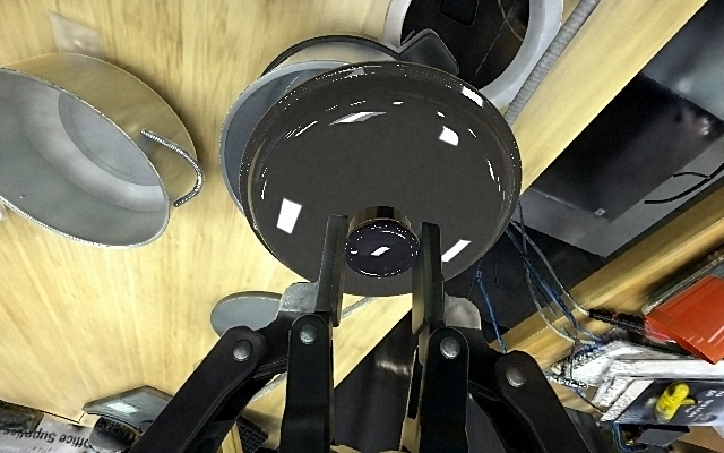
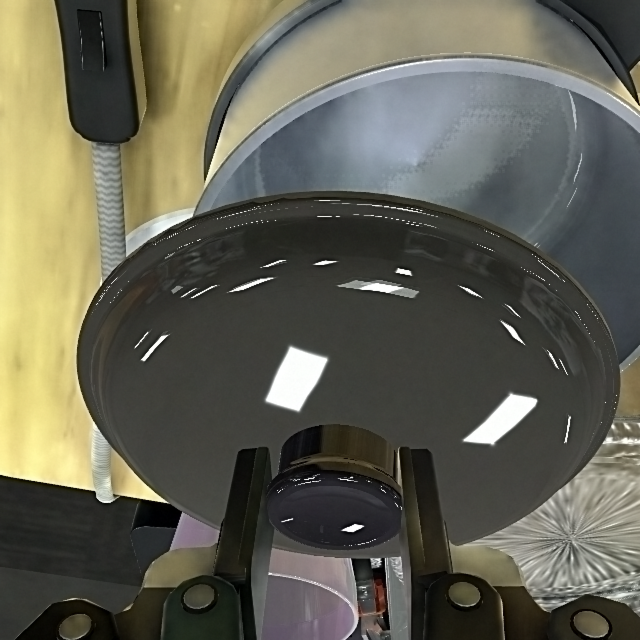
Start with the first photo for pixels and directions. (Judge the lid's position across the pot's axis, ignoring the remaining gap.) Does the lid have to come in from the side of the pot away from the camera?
No

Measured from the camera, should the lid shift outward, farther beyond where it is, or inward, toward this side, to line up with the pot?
Outward

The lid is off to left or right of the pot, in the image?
Right

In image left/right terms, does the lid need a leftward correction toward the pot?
Yes

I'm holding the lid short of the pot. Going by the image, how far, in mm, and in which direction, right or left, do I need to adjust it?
22.6 mm, left

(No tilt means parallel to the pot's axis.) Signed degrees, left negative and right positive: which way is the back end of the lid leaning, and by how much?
+3.6°
